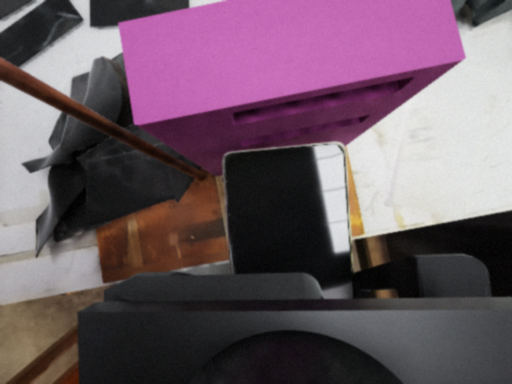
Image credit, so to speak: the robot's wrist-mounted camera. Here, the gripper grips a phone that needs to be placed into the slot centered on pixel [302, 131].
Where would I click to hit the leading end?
(280, 147)
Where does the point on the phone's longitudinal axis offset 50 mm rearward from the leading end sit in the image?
(286, 226)
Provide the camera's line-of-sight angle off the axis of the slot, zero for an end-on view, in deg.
74 degrees
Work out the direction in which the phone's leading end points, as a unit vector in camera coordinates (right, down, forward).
[-0.08, -1.00, -0.03]
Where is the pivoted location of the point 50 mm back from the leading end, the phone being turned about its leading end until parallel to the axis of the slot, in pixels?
(296, 226)
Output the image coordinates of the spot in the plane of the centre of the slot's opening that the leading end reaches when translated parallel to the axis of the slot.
(278, 138)
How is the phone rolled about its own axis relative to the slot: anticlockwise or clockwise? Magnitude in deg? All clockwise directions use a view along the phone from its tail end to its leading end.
anticlockwise, 7 degrees
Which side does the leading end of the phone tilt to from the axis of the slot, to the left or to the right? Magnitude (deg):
right, 7 degrees
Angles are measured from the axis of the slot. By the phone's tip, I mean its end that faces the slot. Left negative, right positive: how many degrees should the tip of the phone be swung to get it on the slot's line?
-7°
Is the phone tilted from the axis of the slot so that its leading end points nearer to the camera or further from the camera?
nearer
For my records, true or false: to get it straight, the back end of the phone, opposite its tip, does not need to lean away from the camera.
True
